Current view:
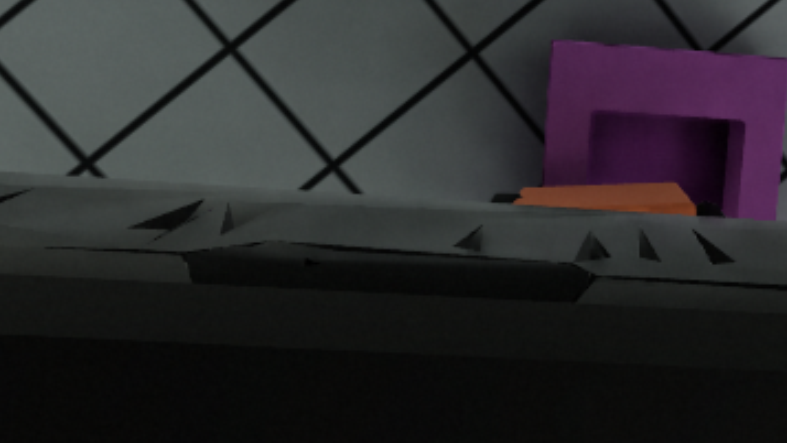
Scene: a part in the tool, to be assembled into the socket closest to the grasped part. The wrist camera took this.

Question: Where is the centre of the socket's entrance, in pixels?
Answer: [663, 190]

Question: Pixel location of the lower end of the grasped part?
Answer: [602, 260]

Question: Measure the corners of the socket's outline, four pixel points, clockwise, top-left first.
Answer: [591, 109], [746, 120], [733, 268], [580, 260]

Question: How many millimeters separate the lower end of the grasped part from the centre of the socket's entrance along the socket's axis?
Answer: Hard to tell when looking along the axis: about 2 to 24 mm. A look from the side would settle it.

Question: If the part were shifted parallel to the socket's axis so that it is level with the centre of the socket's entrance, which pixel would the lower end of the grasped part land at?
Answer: [600, 249]

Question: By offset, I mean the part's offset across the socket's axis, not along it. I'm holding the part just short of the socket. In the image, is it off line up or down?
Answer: down

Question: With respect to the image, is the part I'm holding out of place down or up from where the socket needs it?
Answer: down

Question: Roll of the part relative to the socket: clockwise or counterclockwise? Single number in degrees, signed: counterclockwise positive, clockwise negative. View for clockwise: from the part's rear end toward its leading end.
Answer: 6

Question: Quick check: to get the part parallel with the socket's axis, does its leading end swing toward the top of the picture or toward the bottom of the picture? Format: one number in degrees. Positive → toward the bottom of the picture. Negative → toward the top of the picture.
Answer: -1
